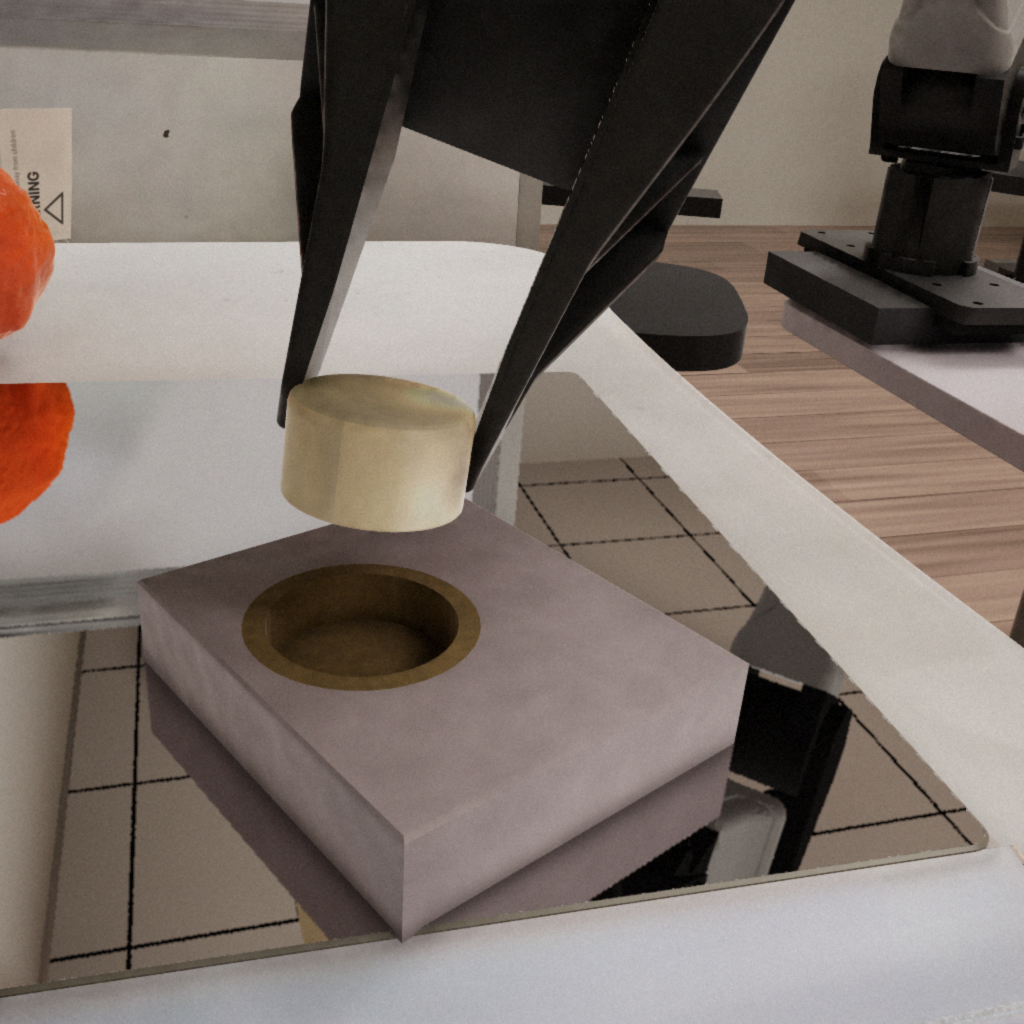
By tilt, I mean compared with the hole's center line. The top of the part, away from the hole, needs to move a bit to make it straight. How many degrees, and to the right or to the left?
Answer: 6° to the left
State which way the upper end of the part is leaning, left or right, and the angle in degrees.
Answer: Right, 6 degrees
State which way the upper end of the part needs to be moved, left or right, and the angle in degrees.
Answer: Left, 6 degrees
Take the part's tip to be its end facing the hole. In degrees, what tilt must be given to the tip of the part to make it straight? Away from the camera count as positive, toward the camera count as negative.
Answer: +4°
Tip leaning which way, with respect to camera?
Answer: Toward the camera.
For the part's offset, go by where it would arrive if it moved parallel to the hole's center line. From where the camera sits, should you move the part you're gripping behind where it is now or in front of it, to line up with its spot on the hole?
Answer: In front
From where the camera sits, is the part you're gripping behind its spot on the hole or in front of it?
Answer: Behind
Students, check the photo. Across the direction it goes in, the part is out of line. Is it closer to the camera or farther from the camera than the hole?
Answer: Farther
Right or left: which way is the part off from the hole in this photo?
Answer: It's off to the right.
